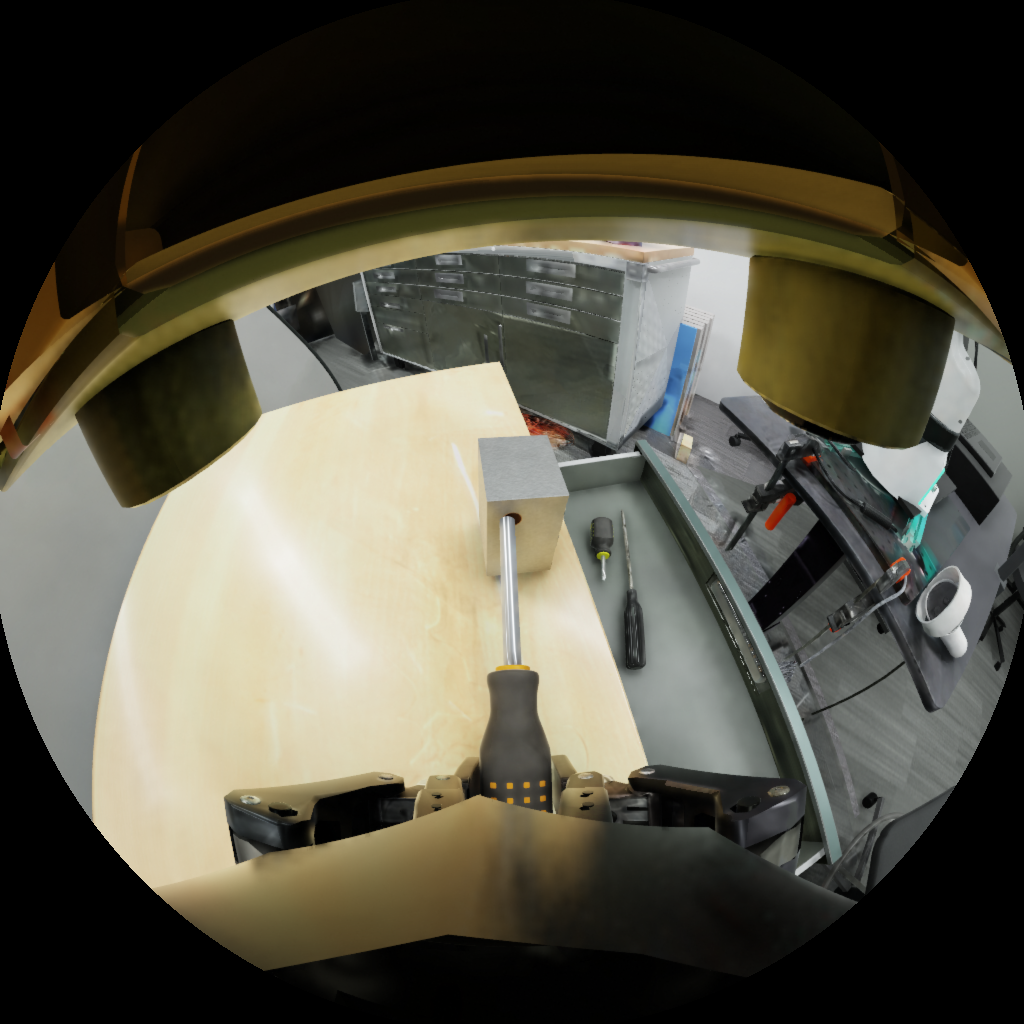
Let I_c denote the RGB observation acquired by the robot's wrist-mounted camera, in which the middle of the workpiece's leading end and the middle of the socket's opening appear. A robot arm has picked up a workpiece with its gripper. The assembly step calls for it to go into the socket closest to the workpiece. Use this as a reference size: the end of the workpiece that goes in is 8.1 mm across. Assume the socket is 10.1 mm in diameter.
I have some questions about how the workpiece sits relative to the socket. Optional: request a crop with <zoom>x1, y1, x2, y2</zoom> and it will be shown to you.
<zoom>450, 480, 550, 580</zoom>
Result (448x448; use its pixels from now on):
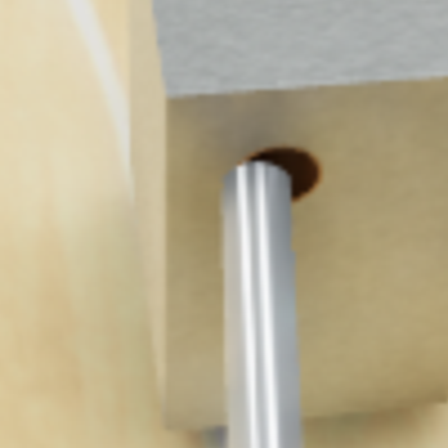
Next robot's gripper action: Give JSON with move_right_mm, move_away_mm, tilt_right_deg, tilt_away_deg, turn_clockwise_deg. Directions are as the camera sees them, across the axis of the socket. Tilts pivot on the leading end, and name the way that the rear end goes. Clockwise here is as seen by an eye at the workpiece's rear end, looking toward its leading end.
{"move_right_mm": 2.4, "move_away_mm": 3.6, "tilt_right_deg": 8, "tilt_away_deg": -8, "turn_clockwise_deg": 0}
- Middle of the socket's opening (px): (276,177)
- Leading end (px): (255,178)
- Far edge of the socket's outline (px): (281,203)
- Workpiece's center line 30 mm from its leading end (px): (263,419)
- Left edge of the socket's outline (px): (234,185)
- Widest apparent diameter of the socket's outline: 85 px
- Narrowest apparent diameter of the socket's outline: 55 px
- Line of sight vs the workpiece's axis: 58 degrees
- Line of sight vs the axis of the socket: 51 degrees
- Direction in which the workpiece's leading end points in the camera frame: [-0.03, -0.84, 0.54]
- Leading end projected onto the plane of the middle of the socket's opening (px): (252,161)
